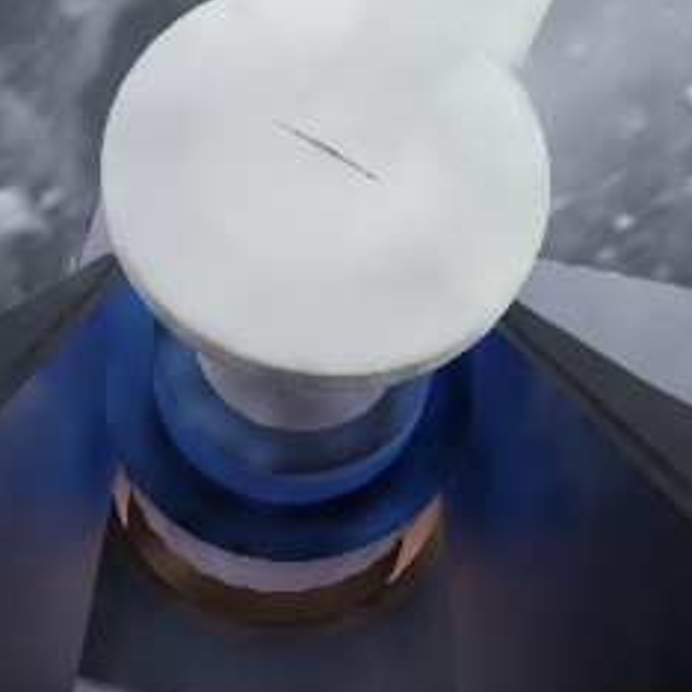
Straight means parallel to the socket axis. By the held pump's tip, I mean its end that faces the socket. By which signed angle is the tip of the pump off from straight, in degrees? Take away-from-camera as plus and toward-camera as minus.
+3°
